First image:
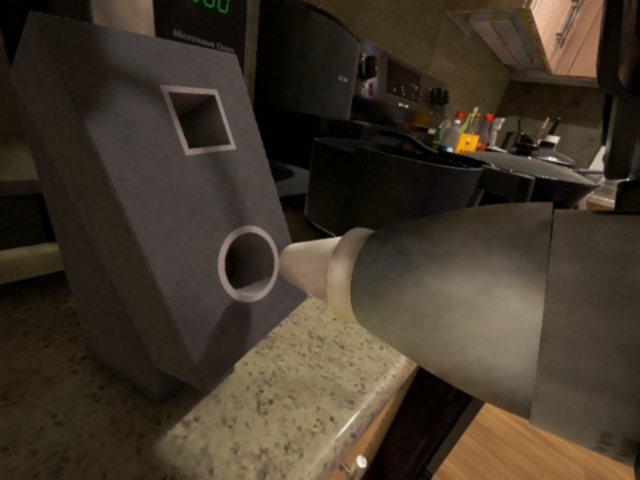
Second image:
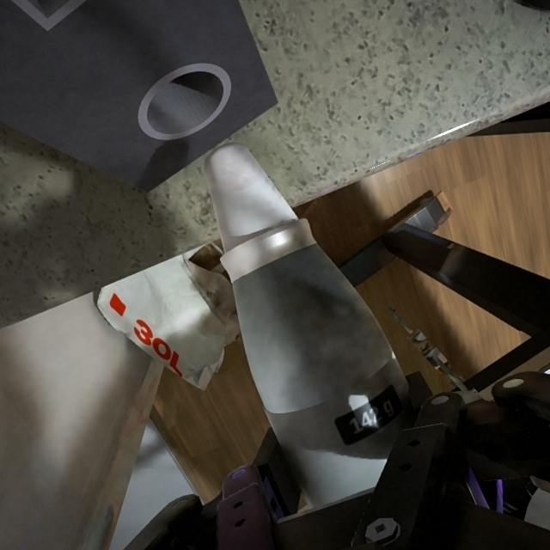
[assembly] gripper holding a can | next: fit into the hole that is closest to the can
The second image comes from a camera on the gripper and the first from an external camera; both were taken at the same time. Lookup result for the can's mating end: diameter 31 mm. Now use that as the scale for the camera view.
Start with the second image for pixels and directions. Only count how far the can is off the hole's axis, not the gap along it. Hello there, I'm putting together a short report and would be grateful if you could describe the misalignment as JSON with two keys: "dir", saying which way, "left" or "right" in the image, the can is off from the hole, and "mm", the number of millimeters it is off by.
{"dir": "right", "mm": 2.9}
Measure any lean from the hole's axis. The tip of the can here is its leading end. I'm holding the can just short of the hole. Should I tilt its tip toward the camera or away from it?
Away from the camera.
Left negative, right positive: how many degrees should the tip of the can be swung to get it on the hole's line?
-6.0°
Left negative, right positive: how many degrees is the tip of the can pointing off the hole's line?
6.0°
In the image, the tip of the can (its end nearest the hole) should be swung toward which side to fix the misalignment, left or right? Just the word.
left
